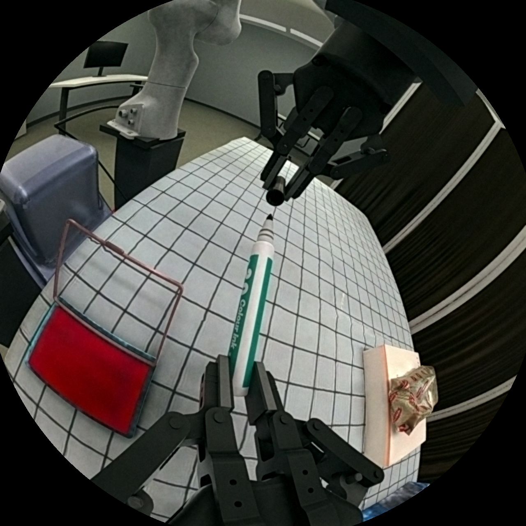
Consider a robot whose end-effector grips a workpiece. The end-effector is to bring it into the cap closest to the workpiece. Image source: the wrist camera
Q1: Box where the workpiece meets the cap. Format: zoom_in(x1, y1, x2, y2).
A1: zoom_in(230, 180, 330, 280)
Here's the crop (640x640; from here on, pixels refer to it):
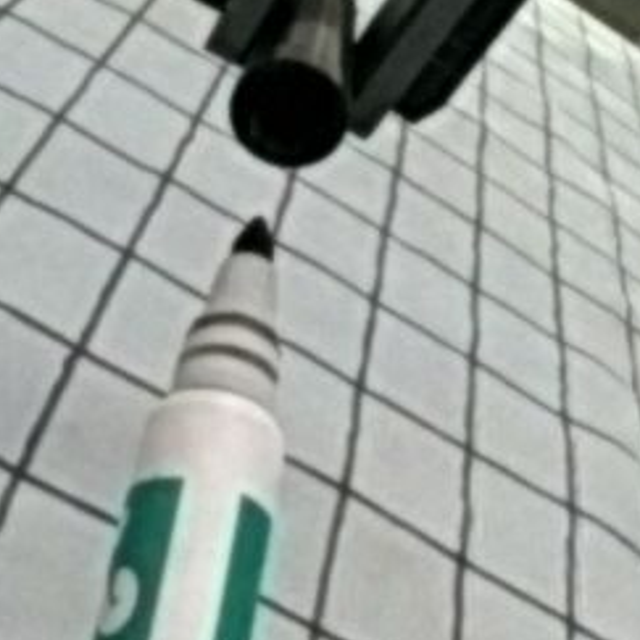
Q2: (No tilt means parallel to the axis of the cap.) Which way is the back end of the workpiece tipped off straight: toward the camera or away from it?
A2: The back end is tipped away from the camera.
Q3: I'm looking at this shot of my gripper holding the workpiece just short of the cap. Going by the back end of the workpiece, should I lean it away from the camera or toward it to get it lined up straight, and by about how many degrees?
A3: Toward the camera, 22°
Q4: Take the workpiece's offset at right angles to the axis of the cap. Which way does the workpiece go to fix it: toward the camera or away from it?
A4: Toward the camera, 7 mm.
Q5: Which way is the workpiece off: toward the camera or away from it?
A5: Away from the camera, 7 mm.
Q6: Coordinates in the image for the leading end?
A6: (259, 218)
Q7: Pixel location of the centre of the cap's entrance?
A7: (288, 116)
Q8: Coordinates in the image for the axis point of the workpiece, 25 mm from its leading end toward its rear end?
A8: (224, 388)
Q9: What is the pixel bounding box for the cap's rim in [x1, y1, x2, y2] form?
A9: [240, 72, 336, 159]
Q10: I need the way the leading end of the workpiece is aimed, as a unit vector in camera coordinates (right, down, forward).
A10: [0.18, -0.90, 0.40]
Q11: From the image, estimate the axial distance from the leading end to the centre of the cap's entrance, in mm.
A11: 16
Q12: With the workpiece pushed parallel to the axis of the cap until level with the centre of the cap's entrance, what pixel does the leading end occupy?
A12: (274, 163)
